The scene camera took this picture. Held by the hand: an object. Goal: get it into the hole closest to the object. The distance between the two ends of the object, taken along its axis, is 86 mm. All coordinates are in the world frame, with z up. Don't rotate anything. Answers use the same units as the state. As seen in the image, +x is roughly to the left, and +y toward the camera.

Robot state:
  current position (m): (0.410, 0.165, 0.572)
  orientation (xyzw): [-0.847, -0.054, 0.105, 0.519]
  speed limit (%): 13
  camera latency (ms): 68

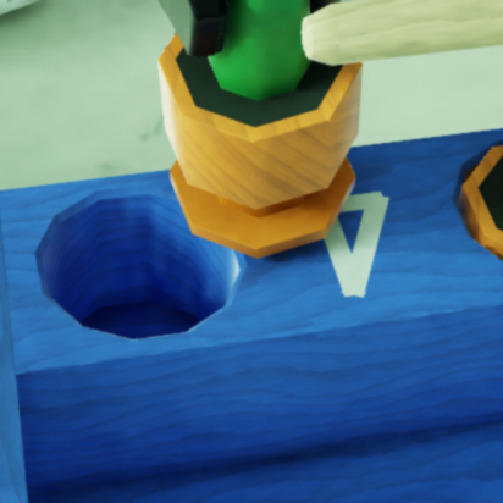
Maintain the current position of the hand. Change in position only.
(0.000, 0.000, 0.000)
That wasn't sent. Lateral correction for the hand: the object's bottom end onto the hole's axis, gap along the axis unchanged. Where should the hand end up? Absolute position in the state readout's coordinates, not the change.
(0.440, 0.182, 0.572)
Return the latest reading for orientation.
[-0.847, -0.054, 0.105, 0.519]
